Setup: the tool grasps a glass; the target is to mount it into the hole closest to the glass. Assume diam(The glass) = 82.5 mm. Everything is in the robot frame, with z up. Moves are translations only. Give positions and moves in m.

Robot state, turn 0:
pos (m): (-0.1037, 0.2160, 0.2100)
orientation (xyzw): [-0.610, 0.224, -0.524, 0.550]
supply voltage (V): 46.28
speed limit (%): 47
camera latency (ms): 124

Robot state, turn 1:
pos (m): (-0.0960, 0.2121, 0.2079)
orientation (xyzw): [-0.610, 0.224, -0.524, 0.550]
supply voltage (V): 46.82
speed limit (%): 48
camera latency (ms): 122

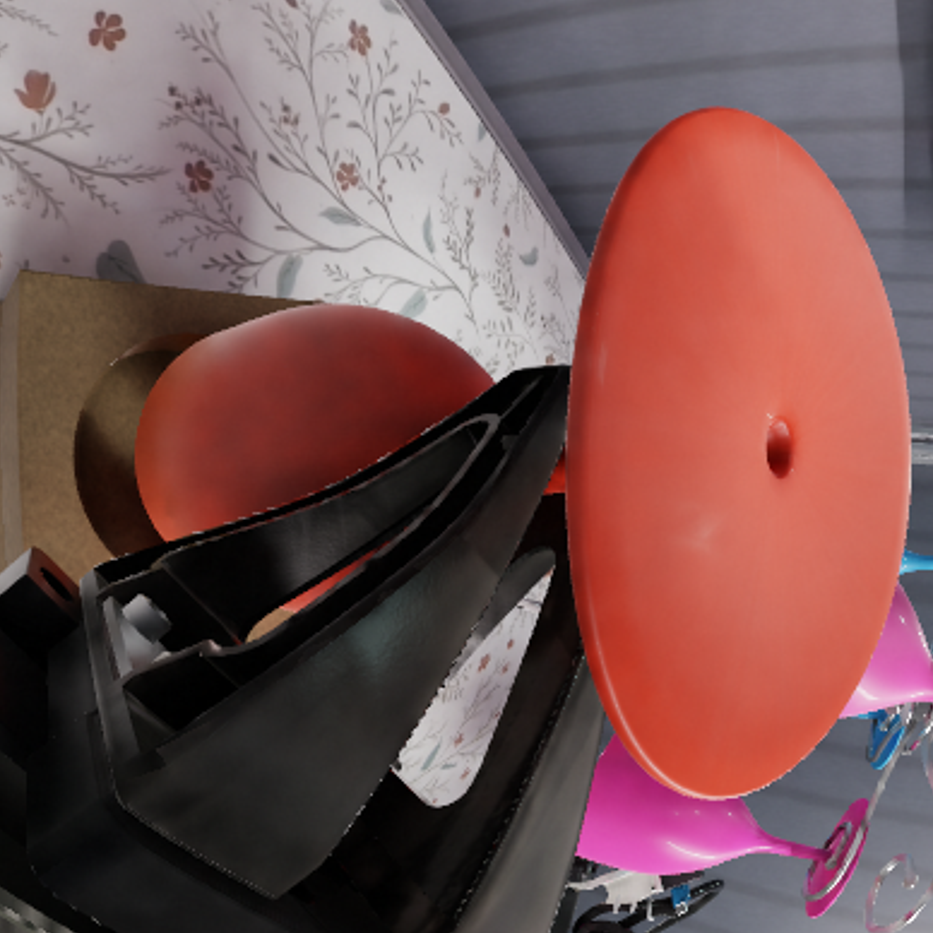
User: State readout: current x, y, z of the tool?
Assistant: (-0.0960, 0.2121, 0.2079)
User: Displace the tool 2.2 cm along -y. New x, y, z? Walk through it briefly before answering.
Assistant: Now at (-0.0960, 0.2121, 0.2079)
Move by (0.0000, -0.0220, 0.0000)
x: -0.0960 + 0.0000 = -0.0960
y: 0.2121 - 0.0220 = 0.1901
z: 0.2079 + 0.0000 = 0.2079
Answer: (-0.0960, 0.1901, 0.2079)
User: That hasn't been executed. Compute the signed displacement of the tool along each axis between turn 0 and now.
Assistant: (0.0077, -0.0039, -0.0021)
